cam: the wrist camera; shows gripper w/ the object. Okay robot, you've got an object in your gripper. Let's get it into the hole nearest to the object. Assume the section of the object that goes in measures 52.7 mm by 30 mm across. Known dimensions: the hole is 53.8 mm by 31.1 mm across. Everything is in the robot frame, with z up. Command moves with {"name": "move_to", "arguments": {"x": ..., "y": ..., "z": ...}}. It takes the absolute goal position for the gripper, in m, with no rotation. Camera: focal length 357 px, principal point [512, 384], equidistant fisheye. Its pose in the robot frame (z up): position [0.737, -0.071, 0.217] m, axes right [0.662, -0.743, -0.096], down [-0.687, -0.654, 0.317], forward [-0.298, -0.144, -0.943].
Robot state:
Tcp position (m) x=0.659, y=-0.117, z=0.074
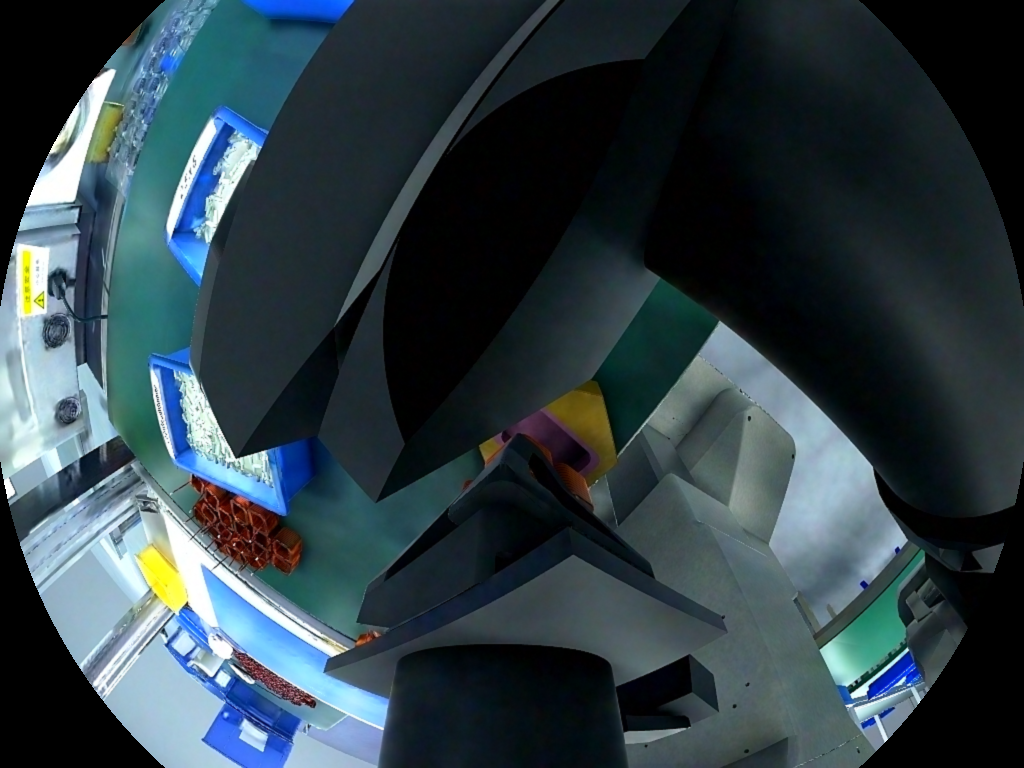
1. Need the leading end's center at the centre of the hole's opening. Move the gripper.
{"name": "move_to", "arguments": {"x": 0.661, "y": -0.122, "z": 0.041}}
